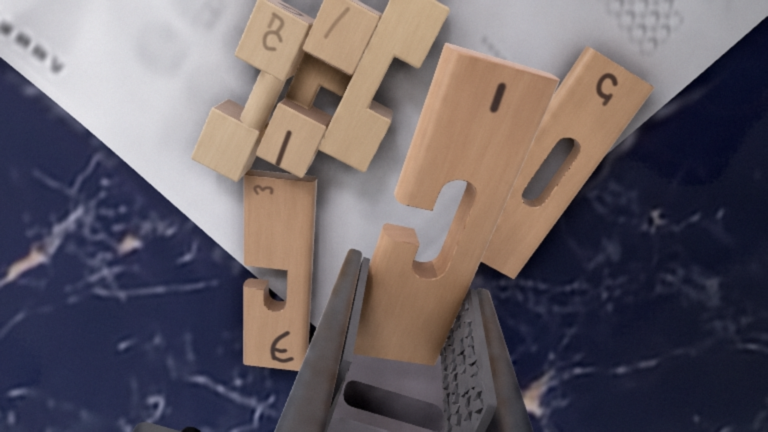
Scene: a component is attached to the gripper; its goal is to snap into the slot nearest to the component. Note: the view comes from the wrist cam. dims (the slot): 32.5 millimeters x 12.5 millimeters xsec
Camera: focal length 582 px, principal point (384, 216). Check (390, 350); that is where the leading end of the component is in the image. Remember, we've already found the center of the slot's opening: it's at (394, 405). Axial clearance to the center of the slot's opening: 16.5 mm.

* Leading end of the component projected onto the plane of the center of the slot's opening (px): (374, 392)
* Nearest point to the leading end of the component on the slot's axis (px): (411, 362)

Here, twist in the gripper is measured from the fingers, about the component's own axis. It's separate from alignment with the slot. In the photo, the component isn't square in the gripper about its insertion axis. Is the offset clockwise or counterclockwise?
Counterclockwise

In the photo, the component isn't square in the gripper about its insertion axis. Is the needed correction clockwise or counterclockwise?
Clockwise

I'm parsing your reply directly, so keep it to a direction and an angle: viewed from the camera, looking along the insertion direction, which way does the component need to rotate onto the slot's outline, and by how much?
clockwise 12.4°

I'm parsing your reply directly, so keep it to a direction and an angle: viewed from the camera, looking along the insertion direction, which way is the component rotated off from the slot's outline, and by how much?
counterclockwise 12.4°

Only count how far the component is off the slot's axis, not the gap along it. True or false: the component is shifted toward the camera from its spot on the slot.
False

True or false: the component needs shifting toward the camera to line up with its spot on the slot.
True
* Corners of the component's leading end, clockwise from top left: (343, 333), (432, 347), (438, 367), (345, 354)
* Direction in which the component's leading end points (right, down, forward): [-0.29, 0.86, 0.43]
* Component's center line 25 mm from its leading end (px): (416, 284)

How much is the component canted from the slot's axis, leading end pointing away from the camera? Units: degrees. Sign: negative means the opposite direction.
4.2

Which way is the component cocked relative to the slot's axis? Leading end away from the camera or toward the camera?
Away
